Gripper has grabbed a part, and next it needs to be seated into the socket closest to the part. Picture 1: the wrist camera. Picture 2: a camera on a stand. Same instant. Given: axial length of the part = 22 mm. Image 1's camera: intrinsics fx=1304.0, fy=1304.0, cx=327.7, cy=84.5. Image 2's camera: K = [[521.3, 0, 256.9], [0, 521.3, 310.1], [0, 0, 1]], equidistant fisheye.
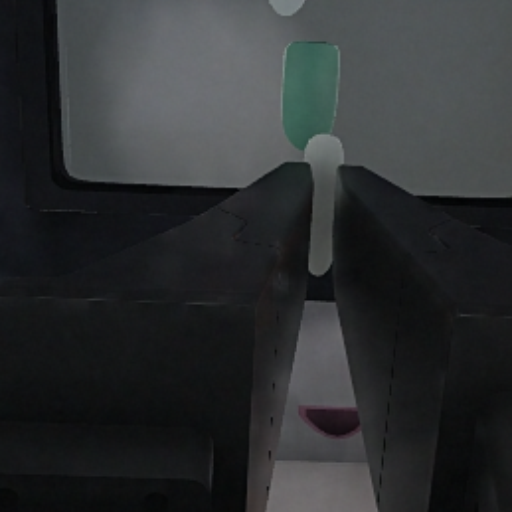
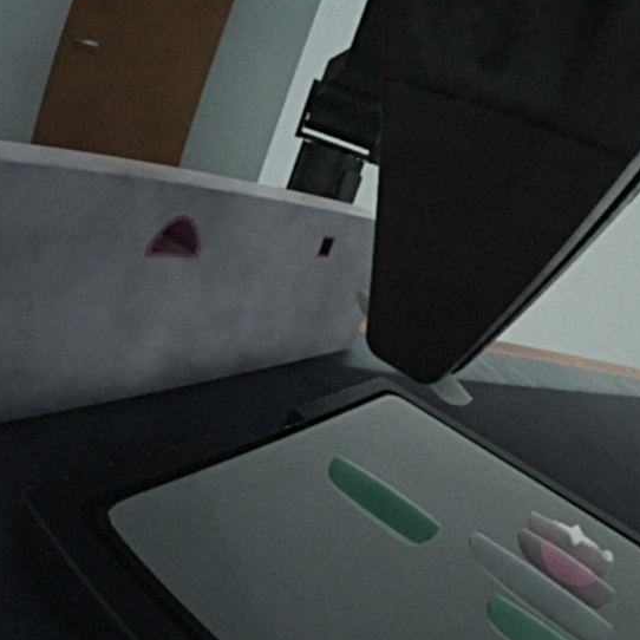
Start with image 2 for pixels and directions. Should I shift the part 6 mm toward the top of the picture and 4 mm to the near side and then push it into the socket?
No. That move goes the wrong way. Tilt the part's rear end 15 deg toward the top of the picture and 4 deg to the near side, pivoting on its leading end. Shift the part 6 mm toward the bottom of the picture and 4 mm to the near side. Then guide it straight in.
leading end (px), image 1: (317, 274)
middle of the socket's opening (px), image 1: (336, 422)
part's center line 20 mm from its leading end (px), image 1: (324, 147)
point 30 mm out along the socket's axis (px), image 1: (348, 275)
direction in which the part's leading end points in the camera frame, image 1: [-0.05, 0.98, 0.20]
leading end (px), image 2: (358, 292)
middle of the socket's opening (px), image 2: (178, 236)
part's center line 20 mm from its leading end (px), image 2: (458, 392)
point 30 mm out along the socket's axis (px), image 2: (312, 312)
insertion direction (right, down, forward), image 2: [-0.71, -0.44, 0.55]
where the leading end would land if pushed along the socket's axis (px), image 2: (206, 214)
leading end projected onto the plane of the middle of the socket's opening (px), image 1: (306, 441)

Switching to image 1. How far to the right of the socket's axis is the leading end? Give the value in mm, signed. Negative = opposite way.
-5

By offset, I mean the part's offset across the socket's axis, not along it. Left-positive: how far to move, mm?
-5 mm
